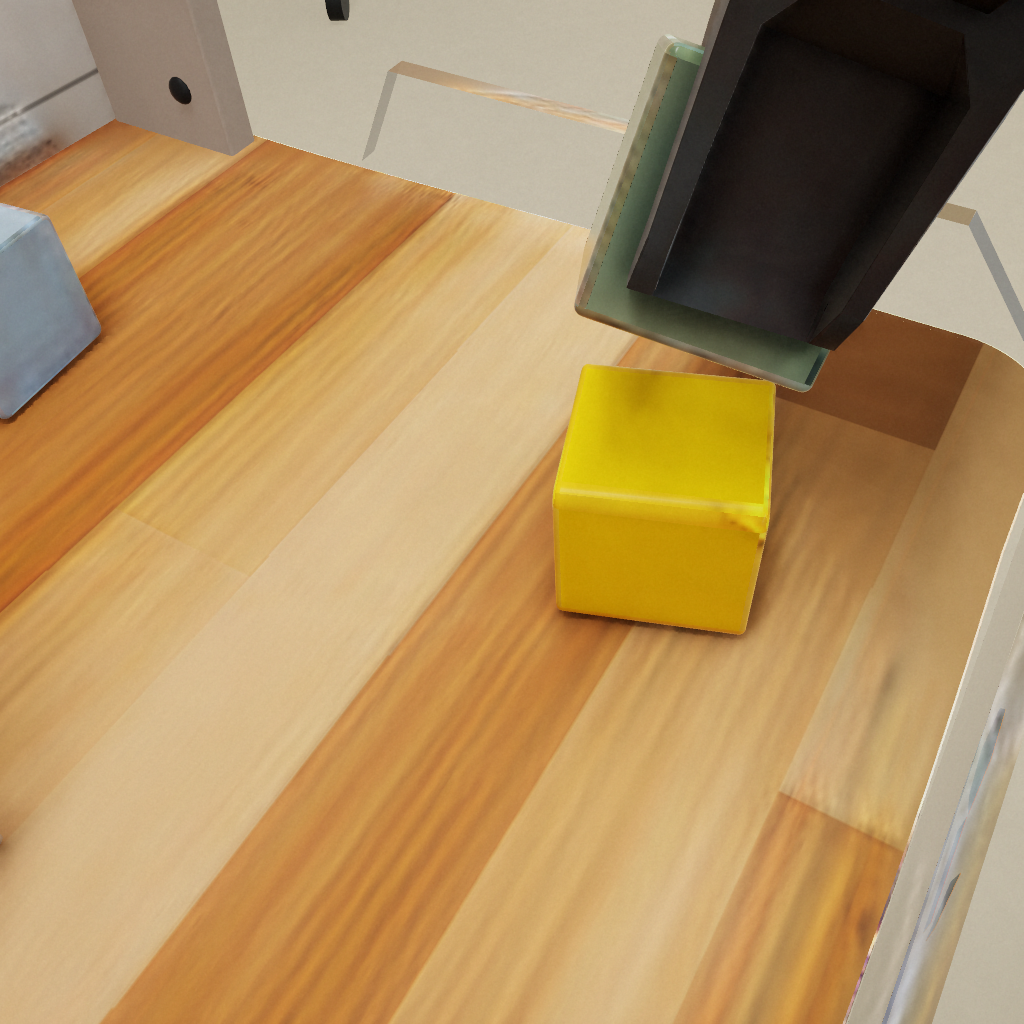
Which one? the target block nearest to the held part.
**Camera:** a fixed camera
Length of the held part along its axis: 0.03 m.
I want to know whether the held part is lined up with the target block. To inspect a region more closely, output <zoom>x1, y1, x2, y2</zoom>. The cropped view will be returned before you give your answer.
<zoom>370, 110, 940, 680</zoom>
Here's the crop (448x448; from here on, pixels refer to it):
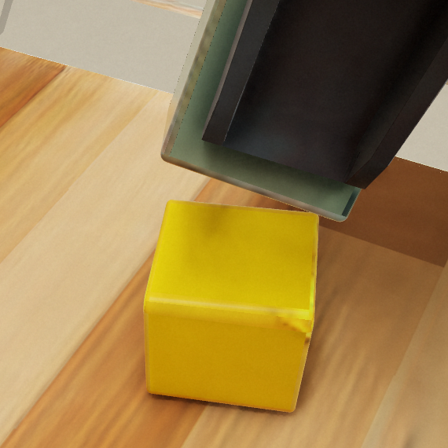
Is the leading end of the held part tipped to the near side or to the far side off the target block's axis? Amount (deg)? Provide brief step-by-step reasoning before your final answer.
If it were straight, the held part would be seen about 51° from end-on
It's seen about 76° from end-on
Its top leans 76 - 51 = 25° to the far side, so its leading end points to the near side
Final answer: 25 degrees to the near side
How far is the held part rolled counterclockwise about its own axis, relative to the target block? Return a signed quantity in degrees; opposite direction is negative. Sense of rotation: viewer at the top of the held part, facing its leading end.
3
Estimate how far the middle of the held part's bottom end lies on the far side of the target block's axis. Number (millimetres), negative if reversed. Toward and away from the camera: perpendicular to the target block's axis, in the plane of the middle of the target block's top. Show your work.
Leading end at (246, 166), target block at (235, 253)
Gap along the axis ≈ 19.9 mm
Pushed straight on, it lands at (238, 252)
Its miss has a component of 1.0 px to the far side
Scale that way ≈ 3.89 px/mm
Offset = 1.0 / 3.89 = 0.3 mm
Final answer: 0.3
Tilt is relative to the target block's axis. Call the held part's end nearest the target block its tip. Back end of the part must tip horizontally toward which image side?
Left
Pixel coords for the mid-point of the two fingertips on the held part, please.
(275, 128)
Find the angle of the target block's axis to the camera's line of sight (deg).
45
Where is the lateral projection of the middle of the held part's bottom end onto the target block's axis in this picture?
(243, 166)
